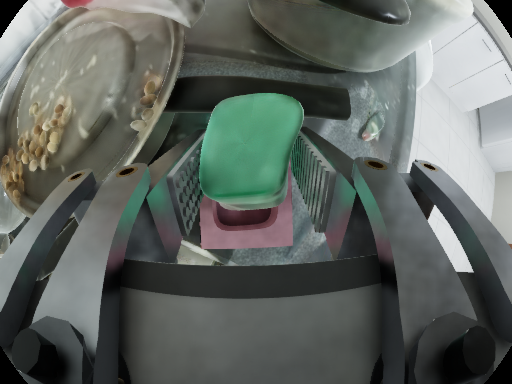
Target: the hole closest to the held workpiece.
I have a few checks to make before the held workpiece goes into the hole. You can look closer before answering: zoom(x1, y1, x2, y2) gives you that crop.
zoom(130, 90, 350, 310)
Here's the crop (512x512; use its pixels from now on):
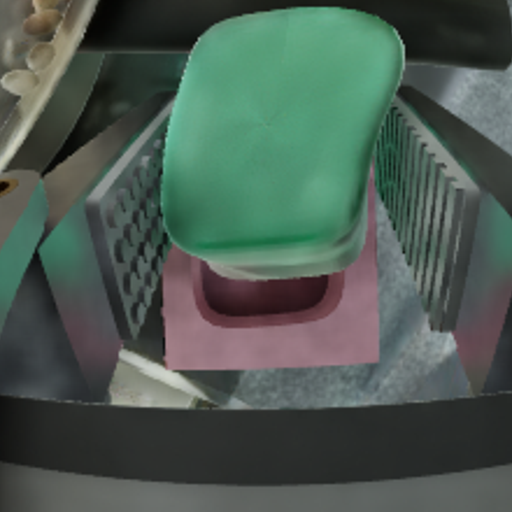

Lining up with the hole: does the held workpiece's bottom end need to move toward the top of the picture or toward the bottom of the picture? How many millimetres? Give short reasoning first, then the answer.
Leading end at (284, 182), hole at (269, 237)
Gap along the axis ≈ 19.7 mm
Pushed straight in, it lands at (278, 192)
Its miss has a component of 44.3 px toward the top of the picture
Scale that way ≈ 3.54 px/mm
Offset = 44.3 / 3.54 = 12.5 mm
=> 12.5 mm down

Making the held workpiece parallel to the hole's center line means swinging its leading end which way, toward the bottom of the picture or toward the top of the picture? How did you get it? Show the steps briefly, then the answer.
Leading end at (284, 182)
30 mm back along its center line: (282, 145)
If it were straight, that would be at (297, 156)
The difference has a component of 11.3 px toward the top of the picture
At about 5.39 px/mm, that's 11.3 / 5.39 = 2.1 mm
Its rear end leans asin(2.1 / 30) = 4° that way, so its leading end points toward the bottom of the picture
=> Up

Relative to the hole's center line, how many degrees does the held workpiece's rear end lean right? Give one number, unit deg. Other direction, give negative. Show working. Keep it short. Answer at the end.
Leading end at (284, 182)
30 mm back along its center line: (282, 145)
If it were straight, that would be at (297, 156)
The difference has a component of 14.9 px left
At about 5.53 px/mm, that's 14.9 / 5.53 = 2.7 mm
Its rear end leans asin(2.7 / 30) = 5° that way, so its leading end points right
=> -5
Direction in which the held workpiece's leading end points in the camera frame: [-0.01, 0.11, 0.99]
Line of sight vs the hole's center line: 3°
